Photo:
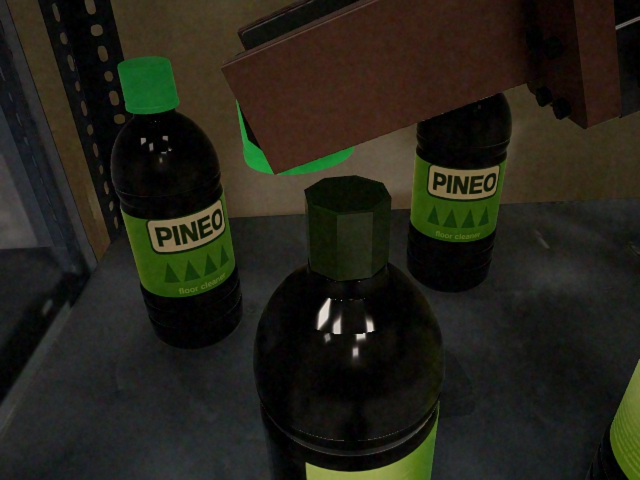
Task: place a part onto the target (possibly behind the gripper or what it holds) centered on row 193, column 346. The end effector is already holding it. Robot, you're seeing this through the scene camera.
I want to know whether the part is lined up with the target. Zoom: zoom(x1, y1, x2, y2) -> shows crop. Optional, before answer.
zoom(180, 0, 490, 310)
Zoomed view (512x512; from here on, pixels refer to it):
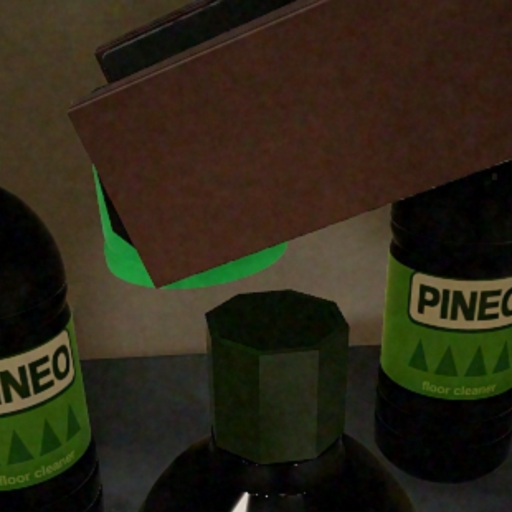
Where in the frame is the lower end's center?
(197, 249)
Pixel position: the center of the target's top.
(274, 319)
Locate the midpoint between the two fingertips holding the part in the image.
(129, 155)
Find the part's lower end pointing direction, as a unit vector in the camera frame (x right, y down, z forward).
[0.10, 0.84, 0.54]
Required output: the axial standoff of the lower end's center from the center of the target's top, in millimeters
11
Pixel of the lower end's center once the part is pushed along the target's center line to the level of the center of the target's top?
(201, 311)
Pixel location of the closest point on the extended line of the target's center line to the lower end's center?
(274, 256)
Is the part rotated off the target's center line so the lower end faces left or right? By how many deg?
3.4° right
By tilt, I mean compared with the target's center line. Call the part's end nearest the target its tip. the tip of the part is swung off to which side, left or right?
right
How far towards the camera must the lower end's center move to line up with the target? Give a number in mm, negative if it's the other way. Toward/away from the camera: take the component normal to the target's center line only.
4
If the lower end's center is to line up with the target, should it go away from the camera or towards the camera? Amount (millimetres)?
4 mm towards
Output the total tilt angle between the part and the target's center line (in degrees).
3.4
